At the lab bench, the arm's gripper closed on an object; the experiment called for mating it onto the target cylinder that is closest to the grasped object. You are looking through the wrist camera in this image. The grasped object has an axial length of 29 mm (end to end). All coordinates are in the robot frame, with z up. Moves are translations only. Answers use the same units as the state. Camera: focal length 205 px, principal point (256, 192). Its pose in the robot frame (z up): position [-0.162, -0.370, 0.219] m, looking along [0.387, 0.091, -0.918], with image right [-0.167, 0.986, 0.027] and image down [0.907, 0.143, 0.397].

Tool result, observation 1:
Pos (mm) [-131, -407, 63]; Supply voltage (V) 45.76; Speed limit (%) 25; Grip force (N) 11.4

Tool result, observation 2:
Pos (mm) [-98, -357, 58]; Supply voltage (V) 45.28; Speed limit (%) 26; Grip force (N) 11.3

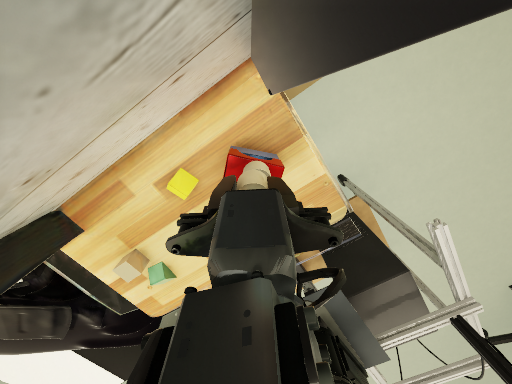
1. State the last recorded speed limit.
26%

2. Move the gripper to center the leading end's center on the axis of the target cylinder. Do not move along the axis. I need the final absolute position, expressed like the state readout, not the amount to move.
[-97, -353, 58]
